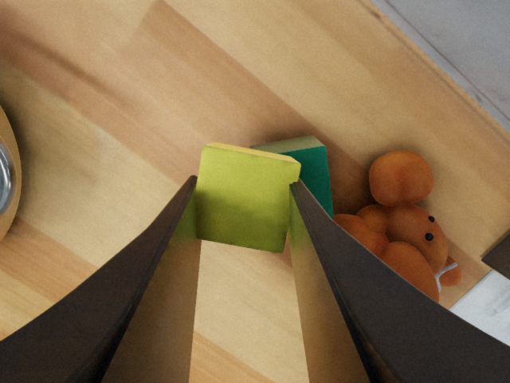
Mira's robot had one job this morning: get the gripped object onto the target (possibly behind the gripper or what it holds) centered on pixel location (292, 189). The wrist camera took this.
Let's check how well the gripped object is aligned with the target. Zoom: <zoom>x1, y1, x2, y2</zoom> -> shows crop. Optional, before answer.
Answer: <zoom>80, 50, 360, 330</zoom>
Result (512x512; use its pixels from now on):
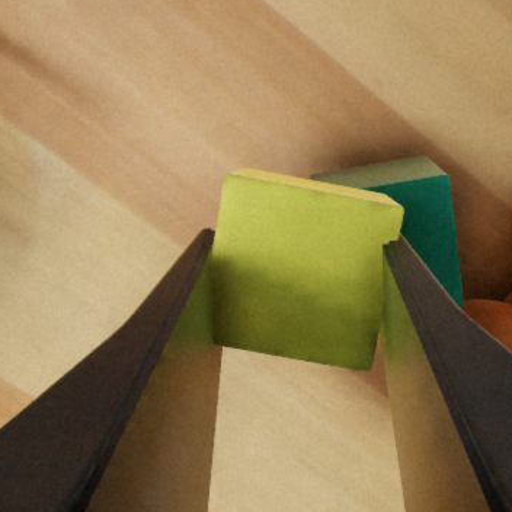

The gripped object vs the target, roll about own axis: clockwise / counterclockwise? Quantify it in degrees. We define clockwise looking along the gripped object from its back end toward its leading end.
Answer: 20° clockwise

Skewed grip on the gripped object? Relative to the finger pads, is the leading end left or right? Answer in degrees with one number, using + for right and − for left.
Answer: 0

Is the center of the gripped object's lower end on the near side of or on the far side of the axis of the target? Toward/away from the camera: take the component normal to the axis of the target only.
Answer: Near side

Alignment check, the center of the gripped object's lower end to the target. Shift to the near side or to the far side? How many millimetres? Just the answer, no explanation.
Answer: 5.2 mm to the far side

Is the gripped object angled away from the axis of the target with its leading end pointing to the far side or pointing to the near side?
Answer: Far side

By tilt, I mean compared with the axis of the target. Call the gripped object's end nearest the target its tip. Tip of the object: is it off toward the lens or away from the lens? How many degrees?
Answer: Away from the lens, 7°

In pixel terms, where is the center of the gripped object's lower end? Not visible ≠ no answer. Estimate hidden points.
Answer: (303, 249)

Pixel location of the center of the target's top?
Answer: (388, 254)

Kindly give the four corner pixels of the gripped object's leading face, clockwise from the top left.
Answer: (243, 167), (387, 194), (360, 327), (221, 302)

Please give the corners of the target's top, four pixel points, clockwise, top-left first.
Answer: (307, 197), (450, 173), (465, 308), (330, 330)

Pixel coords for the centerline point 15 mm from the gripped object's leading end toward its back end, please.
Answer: (301, 261)

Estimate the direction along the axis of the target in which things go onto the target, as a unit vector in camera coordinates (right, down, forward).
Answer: [-0.01, -0.28, 0.96]

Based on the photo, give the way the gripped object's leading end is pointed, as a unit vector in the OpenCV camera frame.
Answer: [0.00, -0.16, 0.99]

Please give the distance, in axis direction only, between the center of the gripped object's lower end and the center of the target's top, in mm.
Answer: 3.1

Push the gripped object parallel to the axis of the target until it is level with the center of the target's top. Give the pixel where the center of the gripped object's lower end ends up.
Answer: (303, 245)
